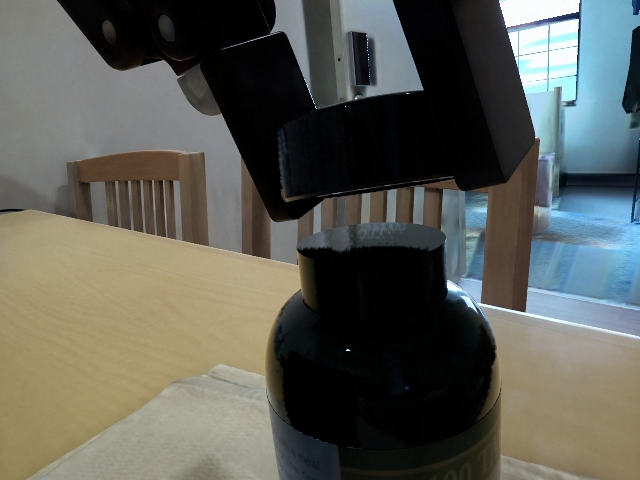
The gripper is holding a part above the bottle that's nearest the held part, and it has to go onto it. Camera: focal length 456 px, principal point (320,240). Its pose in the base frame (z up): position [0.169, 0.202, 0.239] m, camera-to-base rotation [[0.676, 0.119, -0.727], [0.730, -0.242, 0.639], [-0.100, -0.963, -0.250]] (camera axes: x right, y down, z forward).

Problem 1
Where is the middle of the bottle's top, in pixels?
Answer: (369,239)

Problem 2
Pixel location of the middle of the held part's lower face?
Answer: (382,189)

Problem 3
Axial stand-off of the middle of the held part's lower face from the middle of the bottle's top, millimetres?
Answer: 10 mm

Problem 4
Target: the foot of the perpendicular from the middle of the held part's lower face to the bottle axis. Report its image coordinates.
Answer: (365,189)

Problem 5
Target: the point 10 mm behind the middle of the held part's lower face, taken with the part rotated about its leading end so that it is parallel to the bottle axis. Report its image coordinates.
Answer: (378,137)

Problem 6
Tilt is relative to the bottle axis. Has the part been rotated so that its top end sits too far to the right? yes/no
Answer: no

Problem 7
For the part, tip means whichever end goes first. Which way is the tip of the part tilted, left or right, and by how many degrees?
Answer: Right, 3.6 degrees

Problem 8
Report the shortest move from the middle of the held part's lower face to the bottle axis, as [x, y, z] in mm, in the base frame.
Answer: [-2.9, -1.6, 0.0]

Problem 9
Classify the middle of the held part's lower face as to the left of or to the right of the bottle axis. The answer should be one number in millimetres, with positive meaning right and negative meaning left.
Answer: 3

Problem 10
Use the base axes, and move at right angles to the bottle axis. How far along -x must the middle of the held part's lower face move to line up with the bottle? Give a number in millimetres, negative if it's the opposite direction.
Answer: 3

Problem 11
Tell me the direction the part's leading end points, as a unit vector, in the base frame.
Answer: [0.16, -0.09, -0.98]

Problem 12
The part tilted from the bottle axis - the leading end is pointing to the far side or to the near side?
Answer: Near side

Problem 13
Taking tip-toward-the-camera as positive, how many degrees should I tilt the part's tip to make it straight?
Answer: -10.3 degrees

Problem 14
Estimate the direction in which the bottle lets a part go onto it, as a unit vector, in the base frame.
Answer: [0.00, 0.00, -1.00]
